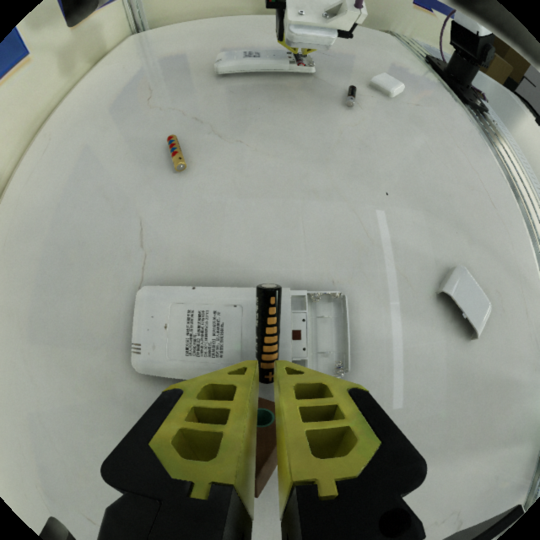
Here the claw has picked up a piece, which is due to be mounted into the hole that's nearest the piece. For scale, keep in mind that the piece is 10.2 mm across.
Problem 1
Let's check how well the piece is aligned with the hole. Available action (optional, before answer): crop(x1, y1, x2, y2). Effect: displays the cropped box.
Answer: crop(190, 310, 330, 450)
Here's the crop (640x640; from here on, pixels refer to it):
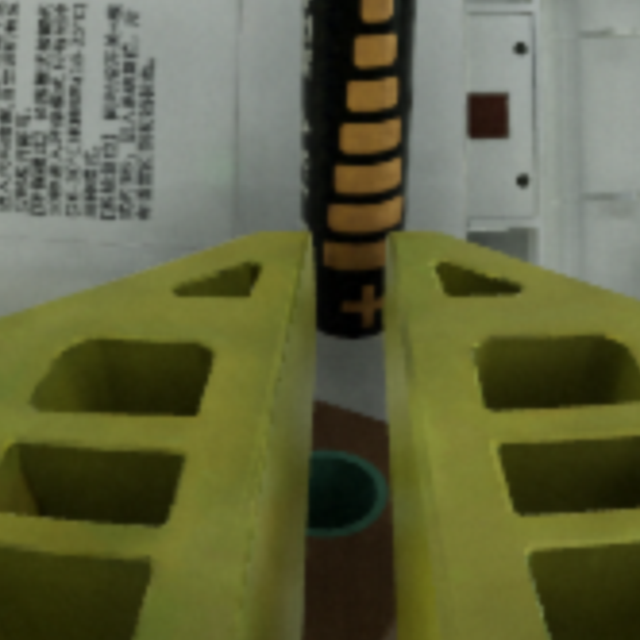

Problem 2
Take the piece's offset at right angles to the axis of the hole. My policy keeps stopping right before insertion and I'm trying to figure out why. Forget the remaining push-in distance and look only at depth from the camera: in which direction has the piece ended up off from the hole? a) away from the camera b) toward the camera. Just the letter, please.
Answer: a

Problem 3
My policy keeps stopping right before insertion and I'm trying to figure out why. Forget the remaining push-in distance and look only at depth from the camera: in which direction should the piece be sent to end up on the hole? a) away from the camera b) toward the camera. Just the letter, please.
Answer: b

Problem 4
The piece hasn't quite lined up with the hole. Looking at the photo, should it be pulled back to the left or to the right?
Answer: It should be pulled back to the left.

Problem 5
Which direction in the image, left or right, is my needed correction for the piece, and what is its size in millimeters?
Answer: Left, 2.6 mm

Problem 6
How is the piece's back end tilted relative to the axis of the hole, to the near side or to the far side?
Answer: far side

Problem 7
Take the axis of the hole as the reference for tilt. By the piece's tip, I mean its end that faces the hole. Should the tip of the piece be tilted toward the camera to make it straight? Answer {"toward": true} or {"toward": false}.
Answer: {"toward": false}

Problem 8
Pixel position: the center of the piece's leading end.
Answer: [350, 321]

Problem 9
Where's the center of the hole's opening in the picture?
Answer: [325, 492]

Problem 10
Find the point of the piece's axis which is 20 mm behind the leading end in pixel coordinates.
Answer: [355, 147]

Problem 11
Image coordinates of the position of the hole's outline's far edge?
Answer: [326, 456]

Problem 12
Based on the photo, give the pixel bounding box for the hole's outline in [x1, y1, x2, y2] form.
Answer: [274, 457, 377, 529]

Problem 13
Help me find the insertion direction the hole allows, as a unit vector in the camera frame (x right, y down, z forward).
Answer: [-0.01, 0.97, 0.24]

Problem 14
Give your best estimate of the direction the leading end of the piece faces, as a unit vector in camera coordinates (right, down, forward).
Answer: [-0.03, 0.98, 0.17]

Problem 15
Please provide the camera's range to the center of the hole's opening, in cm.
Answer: 12.7 cm

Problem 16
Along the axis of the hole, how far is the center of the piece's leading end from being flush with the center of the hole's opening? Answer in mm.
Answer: 21.9 mm

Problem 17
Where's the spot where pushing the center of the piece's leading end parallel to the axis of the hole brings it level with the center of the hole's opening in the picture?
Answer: [349, 465]
